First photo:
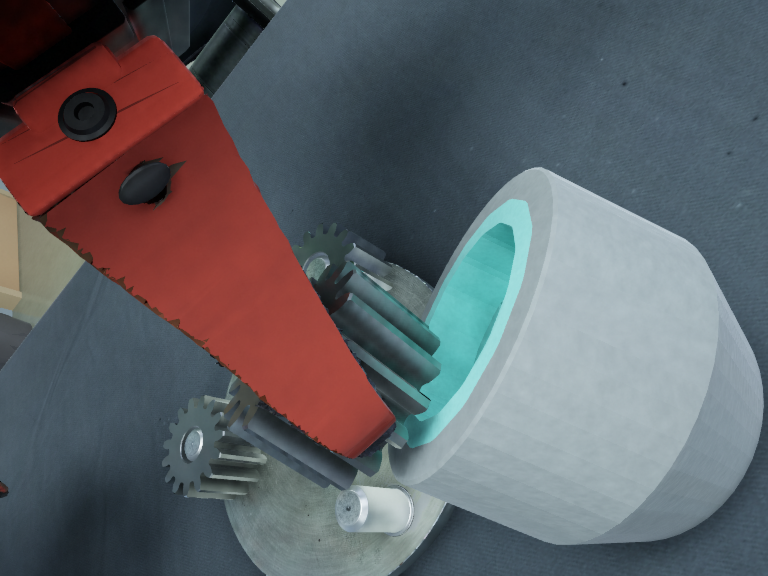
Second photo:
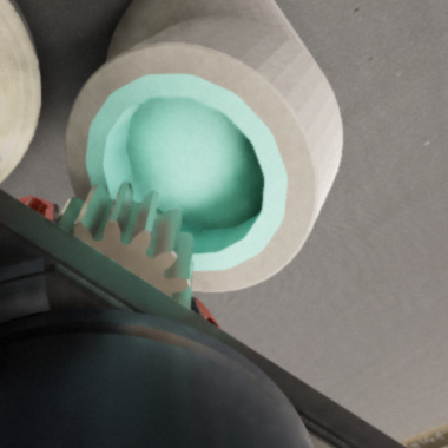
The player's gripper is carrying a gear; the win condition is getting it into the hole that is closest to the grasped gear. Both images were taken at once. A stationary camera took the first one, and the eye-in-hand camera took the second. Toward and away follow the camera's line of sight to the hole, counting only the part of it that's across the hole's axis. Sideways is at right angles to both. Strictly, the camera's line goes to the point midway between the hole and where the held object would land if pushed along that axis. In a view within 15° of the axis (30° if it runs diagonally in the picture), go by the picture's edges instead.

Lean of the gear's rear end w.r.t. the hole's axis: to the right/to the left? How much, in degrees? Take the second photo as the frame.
13 degrees right
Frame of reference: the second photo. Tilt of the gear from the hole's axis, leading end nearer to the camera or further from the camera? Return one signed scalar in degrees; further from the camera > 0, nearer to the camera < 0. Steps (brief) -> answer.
Leading end at (121, 247)
10 mm back along its center line: (116, 265)
If it were straight, that would be at (105, 265)
The difference has a component of 6.7 px nearer to the camera
At about 2.57 px/mm, that's 6.7 / 2.57 = 2.6 mm
Its rear end leans asin(2.6 / 10) = 15° that way, so its leading end points further from the camera
So: 15
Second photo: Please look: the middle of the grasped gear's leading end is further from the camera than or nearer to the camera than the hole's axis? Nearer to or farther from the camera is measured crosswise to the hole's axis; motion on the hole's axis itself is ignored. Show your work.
The second photo: leading end at (121, 247), hole at (178, 179)
The first photo: leading end at (374, 402), hole at (457, 319)
Let g be the gap along the axis, d the offset away from the second photo's camera, and s the offset to the right in the second photo
s ≈ 1.4 mm
In the second photo it looks 26.0 mm out along the axis: 0.56 g + 0.83 d - 0.01 s = 26.0
In the first photo it looks 9.4 mm out along the axis: 0.96 g + 0.02 d - 0.27 s = 9.4
Solving: g = 9.7 mm, d = 24.8 mm
So: Further
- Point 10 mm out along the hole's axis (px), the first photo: (418, 301)
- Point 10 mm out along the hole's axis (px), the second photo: (164, 194)
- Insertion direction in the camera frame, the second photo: [0.46, -0.45, 0.76]
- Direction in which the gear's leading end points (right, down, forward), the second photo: [0.14, -0.42, 0.90]
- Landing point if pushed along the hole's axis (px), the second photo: (136, 232)
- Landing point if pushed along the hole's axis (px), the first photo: (412, 418)
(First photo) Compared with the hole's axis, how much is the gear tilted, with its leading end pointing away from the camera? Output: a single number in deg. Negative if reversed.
16
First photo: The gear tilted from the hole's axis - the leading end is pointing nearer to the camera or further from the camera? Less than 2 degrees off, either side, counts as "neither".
Further
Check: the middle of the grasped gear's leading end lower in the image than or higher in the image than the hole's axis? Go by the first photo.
Lower
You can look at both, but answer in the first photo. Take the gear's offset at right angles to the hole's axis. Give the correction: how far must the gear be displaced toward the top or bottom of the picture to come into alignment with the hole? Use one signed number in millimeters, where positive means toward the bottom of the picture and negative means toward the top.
-24.7 mm
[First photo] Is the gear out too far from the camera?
Yes
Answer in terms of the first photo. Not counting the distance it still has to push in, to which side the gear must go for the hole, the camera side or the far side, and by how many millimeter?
To the camera side, 2.8 mm.
